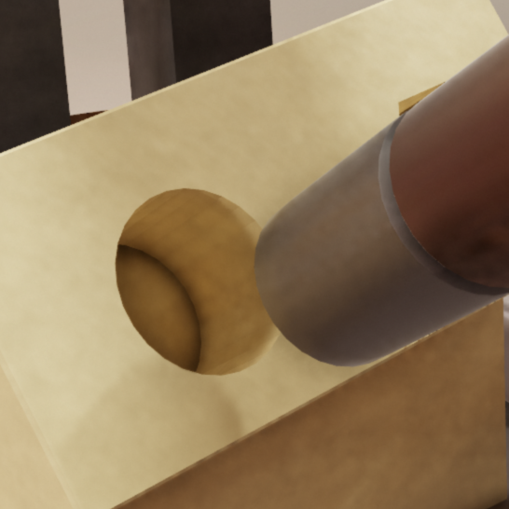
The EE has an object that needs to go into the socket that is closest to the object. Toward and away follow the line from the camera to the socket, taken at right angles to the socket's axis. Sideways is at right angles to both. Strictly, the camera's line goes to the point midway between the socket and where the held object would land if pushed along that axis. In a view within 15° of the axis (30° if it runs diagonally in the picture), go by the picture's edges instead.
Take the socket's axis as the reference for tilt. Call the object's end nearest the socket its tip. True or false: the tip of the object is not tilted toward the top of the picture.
True
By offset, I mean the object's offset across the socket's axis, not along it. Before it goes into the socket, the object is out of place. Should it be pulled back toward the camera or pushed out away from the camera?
Pulled back
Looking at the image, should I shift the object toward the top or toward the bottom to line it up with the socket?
Shift it toward the top of the image.
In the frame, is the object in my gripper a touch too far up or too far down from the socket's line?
down
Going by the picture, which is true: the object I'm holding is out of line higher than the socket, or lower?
lower
